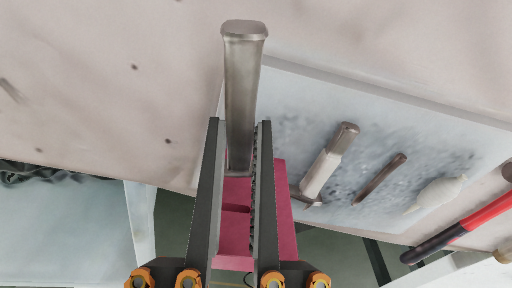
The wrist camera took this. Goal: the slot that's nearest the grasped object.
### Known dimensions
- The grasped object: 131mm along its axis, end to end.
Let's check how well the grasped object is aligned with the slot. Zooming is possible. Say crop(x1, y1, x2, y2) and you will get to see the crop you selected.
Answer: crop(170, 100, 340, 270)
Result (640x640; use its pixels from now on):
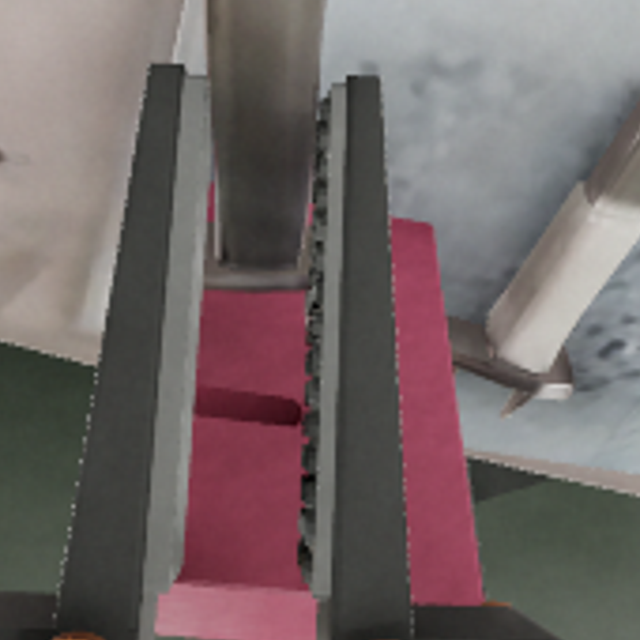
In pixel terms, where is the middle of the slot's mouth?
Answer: (233,405)
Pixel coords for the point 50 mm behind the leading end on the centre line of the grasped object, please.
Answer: (253,194)
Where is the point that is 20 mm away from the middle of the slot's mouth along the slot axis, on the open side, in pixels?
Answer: (254,351)
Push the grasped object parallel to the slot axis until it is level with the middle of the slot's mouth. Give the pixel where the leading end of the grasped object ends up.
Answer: (235,368)
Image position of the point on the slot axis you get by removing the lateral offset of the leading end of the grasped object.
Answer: (248,366)
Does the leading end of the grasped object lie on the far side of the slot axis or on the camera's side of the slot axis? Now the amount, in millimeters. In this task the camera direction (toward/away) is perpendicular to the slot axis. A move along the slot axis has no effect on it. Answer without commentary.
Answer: far side, 8.8 mm
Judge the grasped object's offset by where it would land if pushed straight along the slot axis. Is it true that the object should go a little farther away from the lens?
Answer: No
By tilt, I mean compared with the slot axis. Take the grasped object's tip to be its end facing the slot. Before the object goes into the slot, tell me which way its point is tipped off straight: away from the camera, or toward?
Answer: Away
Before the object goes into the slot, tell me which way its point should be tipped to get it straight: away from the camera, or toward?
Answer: Toward
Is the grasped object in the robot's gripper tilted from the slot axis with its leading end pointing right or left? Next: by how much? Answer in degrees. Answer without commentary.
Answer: right, 8 deg
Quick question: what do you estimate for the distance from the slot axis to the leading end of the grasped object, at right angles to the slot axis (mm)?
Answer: 9.1 mm
